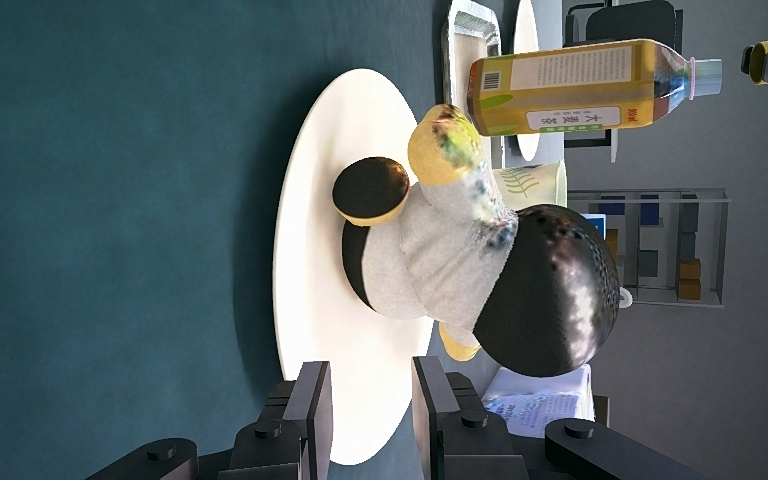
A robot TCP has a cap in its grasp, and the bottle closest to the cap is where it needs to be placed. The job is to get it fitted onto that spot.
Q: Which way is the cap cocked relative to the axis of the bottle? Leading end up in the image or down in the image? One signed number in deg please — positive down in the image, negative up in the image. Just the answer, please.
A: 1

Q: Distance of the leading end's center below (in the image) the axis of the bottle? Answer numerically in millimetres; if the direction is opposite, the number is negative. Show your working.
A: Leading end at [757, 63], bottle at [719, 76]
Gap along the axis ≈ 25.1 mm
Pushed straight on, it lands at [720, 66]
Its miss has a component of 9.3 px up in the image
Scale that way ≈ 1.29 px/mm
Offset = 9.3 / 1.29 = 7.2 mm
Answer: -7.2

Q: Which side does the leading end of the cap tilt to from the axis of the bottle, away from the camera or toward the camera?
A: Toward
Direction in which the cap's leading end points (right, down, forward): [-0.98, 0.05, 0.19]
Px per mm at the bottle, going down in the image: 1.3
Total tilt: 13 deg
